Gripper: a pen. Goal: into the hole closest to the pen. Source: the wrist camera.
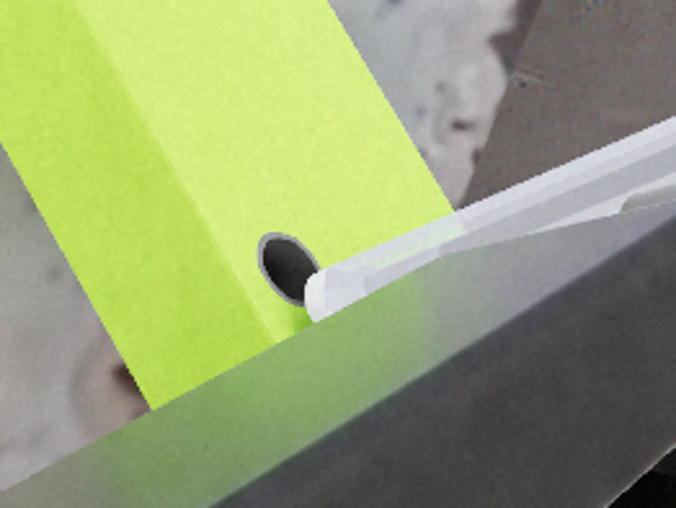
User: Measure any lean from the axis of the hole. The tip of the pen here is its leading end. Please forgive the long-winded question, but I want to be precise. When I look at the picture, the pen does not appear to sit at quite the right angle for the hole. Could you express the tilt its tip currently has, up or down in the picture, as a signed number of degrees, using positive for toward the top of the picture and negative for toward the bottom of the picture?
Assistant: +10.9°
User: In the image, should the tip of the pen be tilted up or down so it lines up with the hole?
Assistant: down
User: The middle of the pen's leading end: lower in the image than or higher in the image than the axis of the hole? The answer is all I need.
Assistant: Lower
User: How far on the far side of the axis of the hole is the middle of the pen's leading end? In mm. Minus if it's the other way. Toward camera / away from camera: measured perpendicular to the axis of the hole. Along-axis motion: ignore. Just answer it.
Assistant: -3.7
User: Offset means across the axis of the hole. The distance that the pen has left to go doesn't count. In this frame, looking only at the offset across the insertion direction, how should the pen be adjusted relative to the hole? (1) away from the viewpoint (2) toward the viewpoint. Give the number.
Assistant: 1
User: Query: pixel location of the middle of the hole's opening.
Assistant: (291, 269)
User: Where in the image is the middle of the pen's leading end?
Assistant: (323, 306)
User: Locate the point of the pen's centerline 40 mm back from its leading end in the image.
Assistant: (611, 185)
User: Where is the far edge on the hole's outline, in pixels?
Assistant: (309, 256)
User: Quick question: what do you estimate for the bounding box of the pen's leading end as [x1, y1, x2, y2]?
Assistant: [300, 274, 346, 338]
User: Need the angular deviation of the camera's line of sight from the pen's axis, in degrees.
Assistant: 53.0°
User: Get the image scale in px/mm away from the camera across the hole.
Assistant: 5.2
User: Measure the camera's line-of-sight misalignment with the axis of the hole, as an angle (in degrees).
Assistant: 53.3°
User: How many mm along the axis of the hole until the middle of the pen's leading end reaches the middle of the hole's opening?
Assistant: 3.2 mm
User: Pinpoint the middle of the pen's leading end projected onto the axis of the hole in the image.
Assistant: (309, 255)
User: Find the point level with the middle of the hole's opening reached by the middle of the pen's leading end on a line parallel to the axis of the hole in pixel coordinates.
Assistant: (305, 319)
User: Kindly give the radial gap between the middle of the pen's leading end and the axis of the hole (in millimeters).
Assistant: 6.8 mm
